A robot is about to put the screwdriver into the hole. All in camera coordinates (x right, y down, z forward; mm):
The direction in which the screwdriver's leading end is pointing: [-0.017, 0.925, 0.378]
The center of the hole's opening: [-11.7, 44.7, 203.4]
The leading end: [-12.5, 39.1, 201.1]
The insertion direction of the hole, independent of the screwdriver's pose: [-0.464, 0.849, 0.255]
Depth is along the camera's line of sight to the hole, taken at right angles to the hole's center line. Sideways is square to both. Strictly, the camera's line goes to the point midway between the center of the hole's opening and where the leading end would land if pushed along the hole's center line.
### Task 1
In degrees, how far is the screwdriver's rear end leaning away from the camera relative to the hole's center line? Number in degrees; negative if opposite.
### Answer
-11
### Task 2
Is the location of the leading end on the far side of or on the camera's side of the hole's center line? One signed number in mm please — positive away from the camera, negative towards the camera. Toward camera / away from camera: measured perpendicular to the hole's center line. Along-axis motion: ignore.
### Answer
-1.2
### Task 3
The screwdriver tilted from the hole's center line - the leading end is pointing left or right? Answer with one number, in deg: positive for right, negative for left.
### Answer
25
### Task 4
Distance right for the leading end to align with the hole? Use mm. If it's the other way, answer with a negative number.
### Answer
3.4
